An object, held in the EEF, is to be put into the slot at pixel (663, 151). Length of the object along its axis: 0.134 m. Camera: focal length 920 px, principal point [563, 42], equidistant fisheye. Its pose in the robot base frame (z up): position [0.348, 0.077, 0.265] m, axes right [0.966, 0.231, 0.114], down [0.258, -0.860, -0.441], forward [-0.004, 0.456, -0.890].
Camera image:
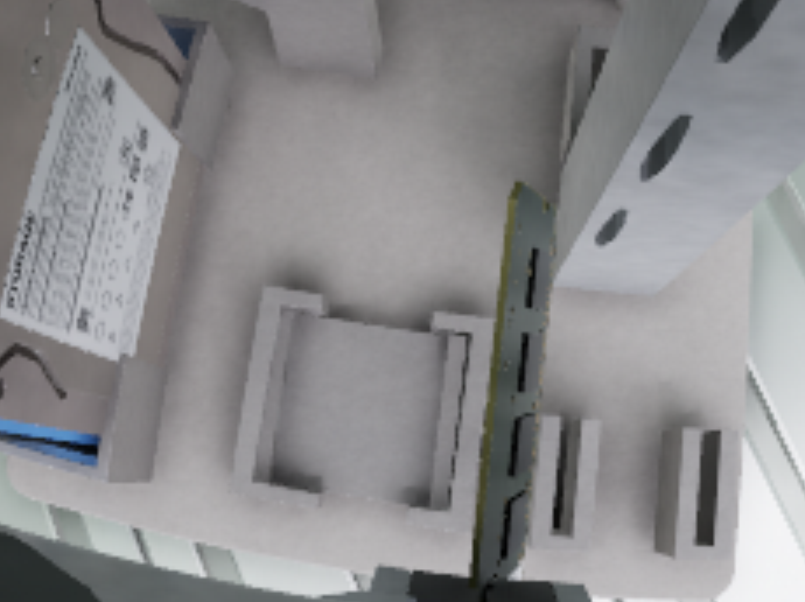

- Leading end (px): [537, 194]
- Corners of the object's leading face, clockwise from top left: [513, 179], [521, 179], [557, 207], [550, 207]
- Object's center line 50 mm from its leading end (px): [504, 513]
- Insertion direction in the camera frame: [0.09, -0.89, 0.45]
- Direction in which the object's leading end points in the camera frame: [0.10, -0.95, 0.30]
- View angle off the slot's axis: 69 degrees
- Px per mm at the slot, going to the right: 6.0
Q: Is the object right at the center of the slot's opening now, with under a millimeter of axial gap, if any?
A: No
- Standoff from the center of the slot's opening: 11 mm
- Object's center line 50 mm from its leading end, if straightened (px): [503, 520]
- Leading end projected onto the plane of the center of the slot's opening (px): [544, 127]
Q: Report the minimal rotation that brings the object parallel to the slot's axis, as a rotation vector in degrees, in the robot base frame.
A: [-9, -1, -1]
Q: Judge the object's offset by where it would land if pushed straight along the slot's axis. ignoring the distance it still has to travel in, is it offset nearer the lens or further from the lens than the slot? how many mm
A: nearer the lens, 7 mm
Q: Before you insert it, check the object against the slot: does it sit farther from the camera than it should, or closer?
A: Closer
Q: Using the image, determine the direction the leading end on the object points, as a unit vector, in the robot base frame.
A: [-0.15, 0.97, 0.16]
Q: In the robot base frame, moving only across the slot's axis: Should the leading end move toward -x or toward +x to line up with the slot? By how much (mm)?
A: +x, 20 mm
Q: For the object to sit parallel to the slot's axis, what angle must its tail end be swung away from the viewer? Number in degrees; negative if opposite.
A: -9
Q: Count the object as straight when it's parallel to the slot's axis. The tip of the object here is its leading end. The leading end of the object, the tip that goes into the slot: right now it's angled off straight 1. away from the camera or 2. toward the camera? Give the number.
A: 2
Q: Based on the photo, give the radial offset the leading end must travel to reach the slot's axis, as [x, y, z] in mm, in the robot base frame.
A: [20.0, 2.9, -4.0]
